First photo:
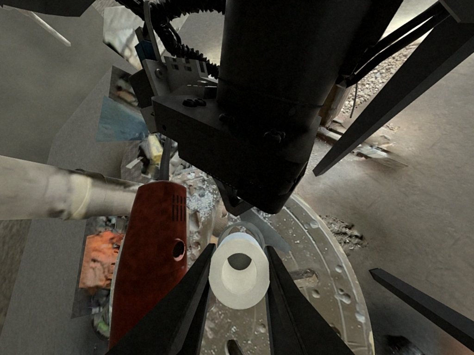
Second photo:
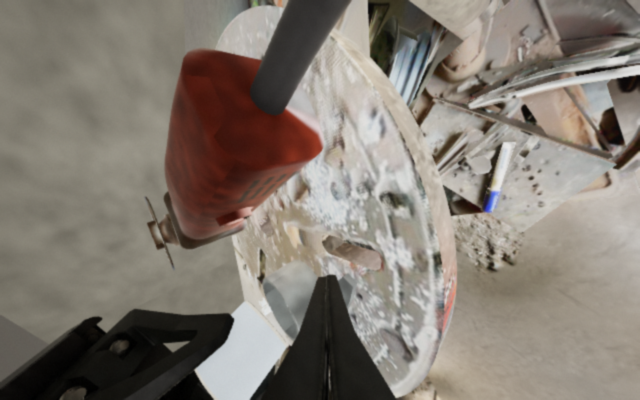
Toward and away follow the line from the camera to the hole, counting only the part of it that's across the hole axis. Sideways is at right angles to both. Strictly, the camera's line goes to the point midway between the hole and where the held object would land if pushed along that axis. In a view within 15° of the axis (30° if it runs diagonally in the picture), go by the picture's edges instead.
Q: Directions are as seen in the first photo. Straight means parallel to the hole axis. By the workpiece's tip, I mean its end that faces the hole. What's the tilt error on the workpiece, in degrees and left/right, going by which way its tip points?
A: 15° left
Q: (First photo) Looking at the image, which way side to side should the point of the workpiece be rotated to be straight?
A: Right
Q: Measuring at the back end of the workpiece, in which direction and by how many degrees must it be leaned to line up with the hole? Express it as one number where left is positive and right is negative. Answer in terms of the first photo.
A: +15°
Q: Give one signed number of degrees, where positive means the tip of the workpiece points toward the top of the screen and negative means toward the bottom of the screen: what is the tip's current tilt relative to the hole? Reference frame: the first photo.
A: -2
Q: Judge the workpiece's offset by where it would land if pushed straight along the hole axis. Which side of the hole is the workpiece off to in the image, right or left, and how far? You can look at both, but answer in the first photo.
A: Right, 3 mm
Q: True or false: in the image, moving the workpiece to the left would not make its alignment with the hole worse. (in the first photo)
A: True
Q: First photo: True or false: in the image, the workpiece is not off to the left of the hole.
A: True
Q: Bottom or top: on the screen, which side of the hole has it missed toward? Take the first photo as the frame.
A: bottom
